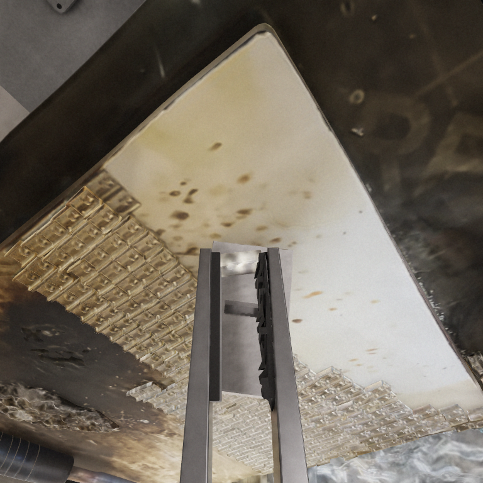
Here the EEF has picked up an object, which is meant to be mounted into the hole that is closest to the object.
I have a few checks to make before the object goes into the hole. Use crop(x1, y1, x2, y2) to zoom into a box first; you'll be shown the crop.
crop(190, 230, 290, 330)
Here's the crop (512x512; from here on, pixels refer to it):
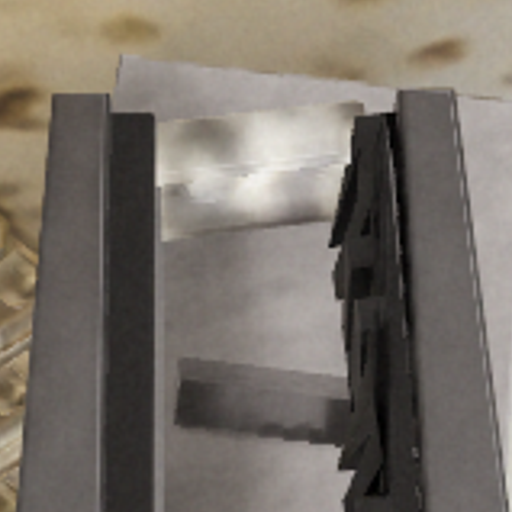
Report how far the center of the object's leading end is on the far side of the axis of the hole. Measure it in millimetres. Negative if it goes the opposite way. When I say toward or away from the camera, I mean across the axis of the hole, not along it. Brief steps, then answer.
Leading end at (252, 204), hole at (270, 402)
Gap along the axis ≈ 33.3 mm
Pushed straight in, it lands at (246, 333)
Its miss has a component of 66.8 px away from the camera
Scale that way ≈ 10.82 px/mm
Offset = 66.8 / 10.82 = 6.2 mm
=> +6.2
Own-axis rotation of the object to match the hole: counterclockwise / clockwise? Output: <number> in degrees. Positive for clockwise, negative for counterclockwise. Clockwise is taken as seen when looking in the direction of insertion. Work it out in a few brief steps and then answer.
Across its leading end, its midline runs from (147, 217) to (356, 192)
Matched to the hole, that would run from (147, 192) to (357, 217)
So it's rolled about 14° counterclockwise
=> +14
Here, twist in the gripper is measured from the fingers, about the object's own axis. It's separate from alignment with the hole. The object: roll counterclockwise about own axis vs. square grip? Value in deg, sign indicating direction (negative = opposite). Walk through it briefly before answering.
Across its leading end, its midline runs from (147, 217) to (356, 192)
Square in the fingers, that would run from (146, 206) to (357, 203)
So it's rolled about 6° counterclockwise
=> +6
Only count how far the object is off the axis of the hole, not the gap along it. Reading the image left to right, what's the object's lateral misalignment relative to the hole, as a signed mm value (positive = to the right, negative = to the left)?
-2.6 mm
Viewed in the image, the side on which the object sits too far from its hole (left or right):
Left
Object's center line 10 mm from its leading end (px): (254, 154)
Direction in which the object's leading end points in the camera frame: [-0.02, 0.42, 0.91]
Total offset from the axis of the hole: 6.7 mm
